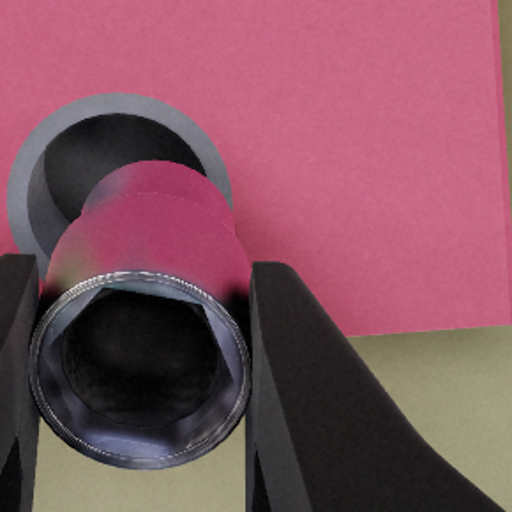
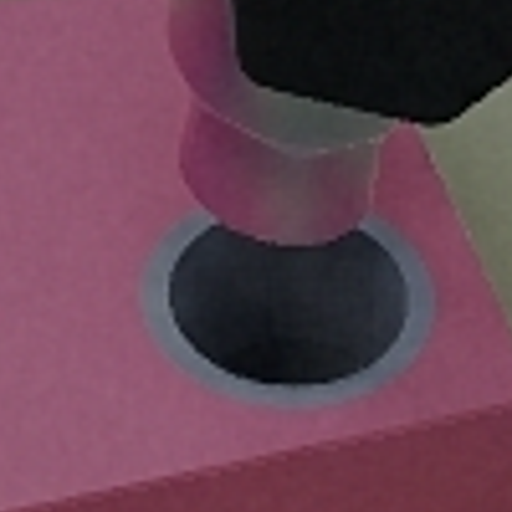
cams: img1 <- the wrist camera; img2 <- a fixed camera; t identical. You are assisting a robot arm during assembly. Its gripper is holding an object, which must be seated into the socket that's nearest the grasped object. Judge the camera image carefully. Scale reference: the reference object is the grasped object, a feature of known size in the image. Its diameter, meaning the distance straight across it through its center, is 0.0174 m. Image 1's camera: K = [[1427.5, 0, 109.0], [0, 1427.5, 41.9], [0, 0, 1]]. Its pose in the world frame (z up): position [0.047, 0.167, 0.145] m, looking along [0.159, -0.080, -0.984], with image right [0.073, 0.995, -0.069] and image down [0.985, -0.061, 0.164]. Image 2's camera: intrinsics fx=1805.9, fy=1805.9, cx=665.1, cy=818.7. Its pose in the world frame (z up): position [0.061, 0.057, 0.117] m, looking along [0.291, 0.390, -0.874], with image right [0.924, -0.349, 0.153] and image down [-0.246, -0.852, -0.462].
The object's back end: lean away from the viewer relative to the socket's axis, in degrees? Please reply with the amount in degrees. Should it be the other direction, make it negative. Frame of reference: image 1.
9
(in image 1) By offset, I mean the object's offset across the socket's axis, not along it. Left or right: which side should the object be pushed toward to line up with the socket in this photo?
left
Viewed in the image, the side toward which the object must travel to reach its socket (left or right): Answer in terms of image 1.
Left
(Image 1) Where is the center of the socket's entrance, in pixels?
x=118, y=203
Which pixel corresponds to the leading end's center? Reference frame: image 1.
x=156, y=230
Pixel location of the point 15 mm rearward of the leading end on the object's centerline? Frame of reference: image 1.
x=146, y=310
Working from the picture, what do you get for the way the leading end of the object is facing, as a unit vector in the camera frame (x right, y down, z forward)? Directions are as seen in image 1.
[0.09, -0.31, 0.95]
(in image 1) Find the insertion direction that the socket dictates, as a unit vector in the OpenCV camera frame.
[0.07, -0.16, 0.98]
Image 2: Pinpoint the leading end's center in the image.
x=277, y=174
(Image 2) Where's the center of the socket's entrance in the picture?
x=289, y=295
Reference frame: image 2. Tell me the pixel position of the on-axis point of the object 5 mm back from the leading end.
x=286, y=120
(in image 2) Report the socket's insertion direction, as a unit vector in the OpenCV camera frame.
[-0.15, 0.46, 0.87]
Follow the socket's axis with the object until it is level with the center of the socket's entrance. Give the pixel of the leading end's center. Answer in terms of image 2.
x=281, y=256
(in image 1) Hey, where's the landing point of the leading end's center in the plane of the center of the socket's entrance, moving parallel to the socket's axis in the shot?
x=159, y=205
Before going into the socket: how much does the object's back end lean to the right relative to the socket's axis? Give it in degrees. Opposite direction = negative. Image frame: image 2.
9
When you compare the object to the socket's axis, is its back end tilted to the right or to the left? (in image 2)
right
